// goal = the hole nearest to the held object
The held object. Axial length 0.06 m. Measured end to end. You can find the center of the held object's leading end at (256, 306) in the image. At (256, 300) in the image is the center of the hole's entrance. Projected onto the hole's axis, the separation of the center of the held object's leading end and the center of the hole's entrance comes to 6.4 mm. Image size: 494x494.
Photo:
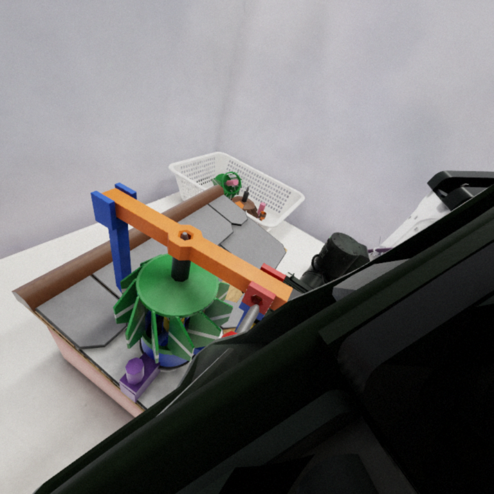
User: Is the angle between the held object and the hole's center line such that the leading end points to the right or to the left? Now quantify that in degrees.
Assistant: 0°

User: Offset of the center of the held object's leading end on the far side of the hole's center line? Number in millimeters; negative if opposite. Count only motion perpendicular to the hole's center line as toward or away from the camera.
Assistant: -3.0

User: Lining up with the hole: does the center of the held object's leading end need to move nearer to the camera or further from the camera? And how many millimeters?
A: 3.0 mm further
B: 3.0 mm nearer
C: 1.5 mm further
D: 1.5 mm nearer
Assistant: A

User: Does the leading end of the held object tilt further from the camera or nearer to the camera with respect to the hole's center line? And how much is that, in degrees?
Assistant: 11° further

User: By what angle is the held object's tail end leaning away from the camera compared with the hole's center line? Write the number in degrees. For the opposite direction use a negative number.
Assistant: -11
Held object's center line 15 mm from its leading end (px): (247, 321)
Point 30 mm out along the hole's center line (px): (234, 337)
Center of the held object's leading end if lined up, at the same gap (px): (252, 307)
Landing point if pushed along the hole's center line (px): (260, 299)
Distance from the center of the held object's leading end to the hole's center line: 3.6 mm
